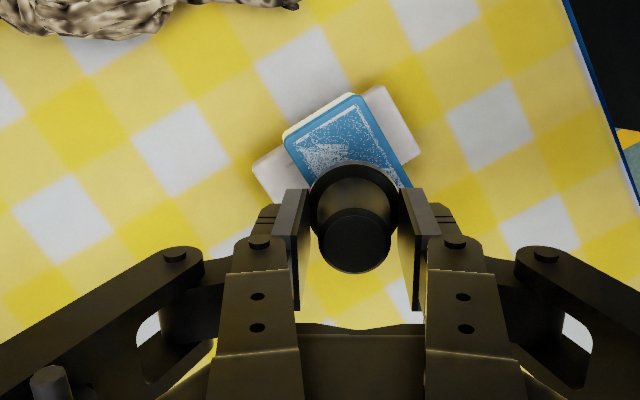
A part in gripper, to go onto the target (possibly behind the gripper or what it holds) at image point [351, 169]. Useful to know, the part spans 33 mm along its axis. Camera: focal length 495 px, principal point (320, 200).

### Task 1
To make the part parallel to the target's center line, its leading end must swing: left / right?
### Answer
Left
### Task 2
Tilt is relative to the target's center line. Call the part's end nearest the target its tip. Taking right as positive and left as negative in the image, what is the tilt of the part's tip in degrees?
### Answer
9°
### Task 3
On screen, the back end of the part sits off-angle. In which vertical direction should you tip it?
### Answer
Up
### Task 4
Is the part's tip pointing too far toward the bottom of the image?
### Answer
No
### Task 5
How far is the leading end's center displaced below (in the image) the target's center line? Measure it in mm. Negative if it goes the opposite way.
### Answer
10.7
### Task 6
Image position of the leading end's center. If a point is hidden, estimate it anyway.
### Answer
(353, 203)
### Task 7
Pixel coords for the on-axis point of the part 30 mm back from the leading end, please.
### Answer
(354, 239)
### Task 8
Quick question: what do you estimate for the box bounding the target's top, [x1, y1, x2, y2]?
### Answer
[279, 90, 419, 242]
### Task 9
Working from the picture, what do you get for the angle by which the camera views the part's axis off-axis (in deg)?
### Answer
20°
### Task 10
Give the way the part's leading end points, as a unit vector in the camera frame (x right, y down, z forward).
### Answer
[0.05, -0.33, 0.94]
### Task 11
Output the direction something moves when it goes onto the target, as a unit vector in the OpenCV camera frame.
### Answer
[-0.10, -0.26, 0.96]
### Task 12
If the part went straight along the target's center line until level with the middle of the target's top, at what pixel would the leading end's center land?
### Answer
(350, 199)
